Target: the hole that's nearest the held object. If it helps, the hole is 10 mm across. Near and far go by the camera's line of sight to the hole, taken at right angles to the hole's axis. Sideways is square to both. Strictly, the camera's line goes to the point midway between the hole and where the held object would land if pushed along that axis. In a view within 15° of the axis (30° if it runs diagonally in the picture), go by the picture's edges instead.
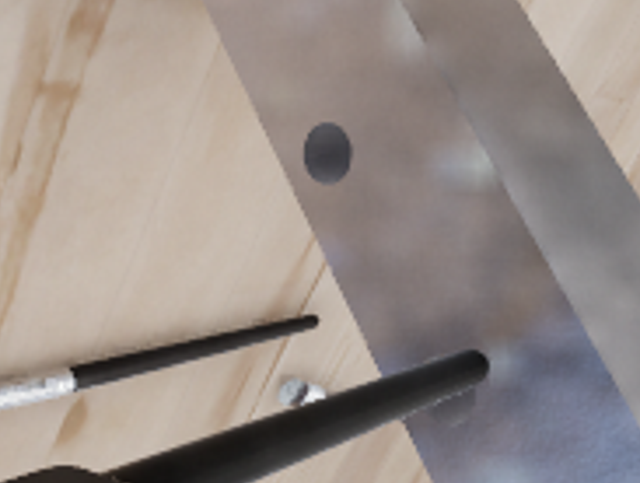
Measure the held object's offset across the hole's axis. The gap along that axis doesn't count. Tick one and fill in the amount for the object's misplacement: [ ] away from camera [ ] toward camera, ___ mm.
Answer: Toward camera, 9 mm

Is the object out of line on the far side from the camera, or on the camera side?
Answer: On the camera side, 9 mm.

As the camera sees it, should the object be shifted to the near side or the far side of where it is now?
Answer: the far side

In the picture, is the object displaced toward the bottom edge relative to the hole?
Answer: No

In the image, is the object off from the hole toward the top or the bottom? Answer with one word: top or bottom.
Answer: top
